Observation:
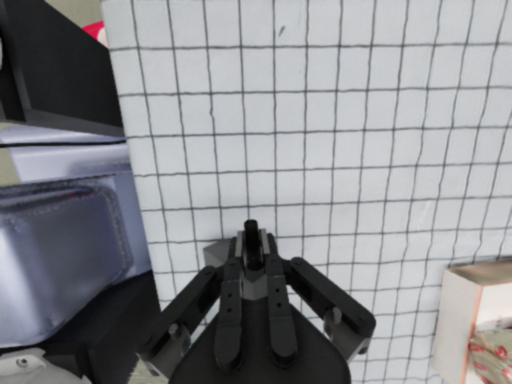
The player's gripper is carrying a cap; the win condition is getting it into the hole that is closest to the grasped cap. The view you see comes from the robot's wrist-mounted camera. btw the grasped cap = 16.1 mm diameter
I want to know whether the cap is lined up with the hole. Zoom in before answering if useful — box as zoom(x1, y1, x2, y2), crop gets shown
zoom(200, 200, 300, 300)
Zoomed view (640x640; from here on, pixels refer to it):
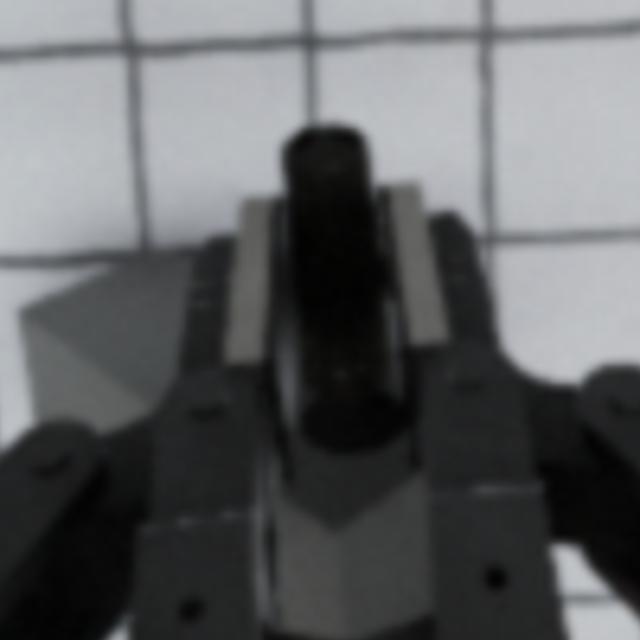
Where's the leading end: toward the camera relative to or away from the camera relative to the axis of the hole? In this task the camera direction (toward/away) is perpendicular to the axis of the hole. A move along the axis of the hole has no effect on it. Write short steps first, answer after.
Leading end at (348, 367), hole at (353, 419)
Gap along the axis ≈ 5.1 mm
Pushed straight in, it lands at (351, 395)
Its miss has a component of 24.5 px away from the camera
Scale that way ≈ 3.61 px/mm
Offset = 24.5 / 3.61 = 6.8 mm
=> Away
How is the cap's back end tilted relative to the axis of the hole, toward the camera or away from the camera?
Toward
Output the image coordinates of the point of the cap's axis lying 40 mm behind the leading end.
(326, 165)
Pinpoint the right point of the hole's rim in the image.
(408, 413)
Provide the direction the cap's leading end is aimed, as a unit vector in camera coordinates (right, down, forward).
[0.08, 0.92, 0.38]
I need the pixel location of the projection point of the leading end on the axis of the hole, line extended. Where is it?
(351, 391)
